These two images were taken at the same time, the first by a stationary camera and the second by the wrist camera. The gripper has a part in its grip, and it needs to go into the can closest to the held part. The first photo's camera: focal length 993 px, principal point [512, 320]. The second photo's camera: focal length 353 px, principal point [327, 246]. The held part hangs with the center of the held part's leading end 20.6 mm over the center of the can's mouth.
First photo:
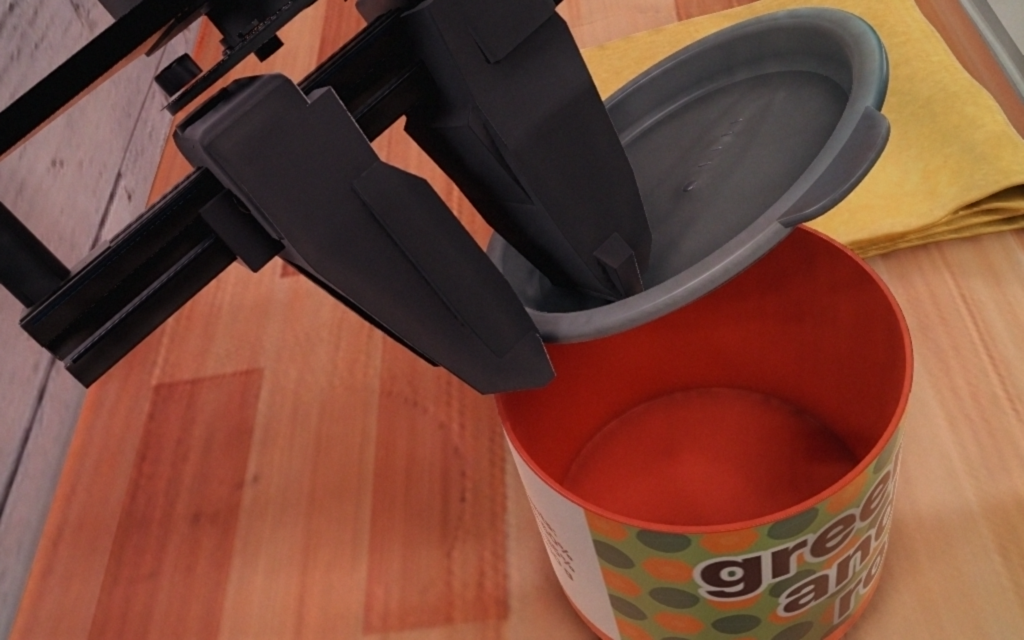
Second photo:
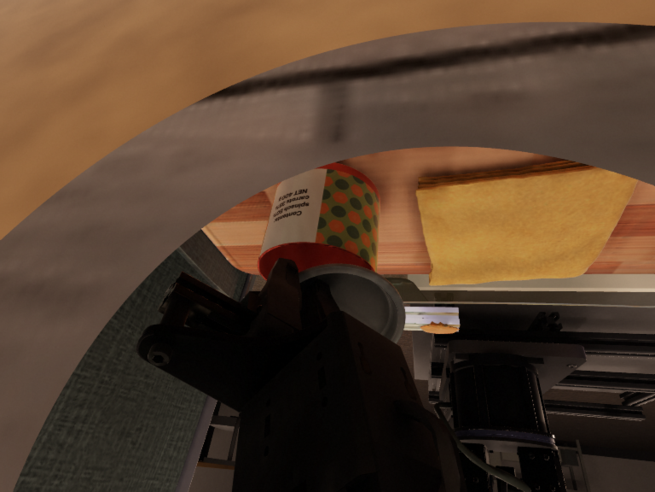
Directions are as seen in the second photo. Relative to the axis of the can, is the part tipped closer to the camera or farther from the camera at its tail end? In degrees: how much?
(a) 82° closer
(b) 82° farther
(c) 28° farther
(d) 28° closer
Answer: d
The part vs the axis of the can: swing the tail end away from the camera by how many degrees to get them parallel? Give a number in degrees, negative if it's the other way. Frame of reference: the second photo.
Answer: 28
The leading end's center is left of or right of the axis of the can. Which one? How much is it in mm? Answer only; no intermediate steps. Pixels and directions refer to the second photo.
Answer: right, 13 mm
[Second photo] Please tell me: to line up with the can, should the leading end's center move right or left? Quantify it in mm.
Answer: left, 13 mm
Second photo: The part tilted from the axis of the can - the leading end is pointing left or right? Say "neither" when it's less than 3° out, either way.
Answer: left
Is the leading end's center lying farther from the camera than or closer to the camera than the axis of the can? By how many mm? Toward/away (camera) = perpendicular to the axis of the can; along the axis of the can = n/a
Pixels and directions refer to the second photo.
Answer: closer, 2 mm
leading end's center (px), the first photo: [683, 193]
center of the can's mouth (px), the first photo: [693, 348]
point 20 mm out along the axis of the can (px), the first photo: [683, 258]
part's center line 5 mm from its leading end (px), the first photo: [666, 169]
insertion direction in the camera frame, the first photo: [0.20, 0.65, 0.73]
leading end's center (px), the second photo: [336, 314]
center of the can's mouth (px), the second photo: [316, 275]
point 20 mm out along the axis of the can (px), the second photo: [311, 310]
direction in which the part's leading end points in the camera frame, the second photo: [0.00, -0.50, 0.87]
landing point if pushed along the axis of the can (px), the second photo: [340, 277]
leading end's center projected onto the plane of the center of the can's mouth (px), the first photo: [693, 287]
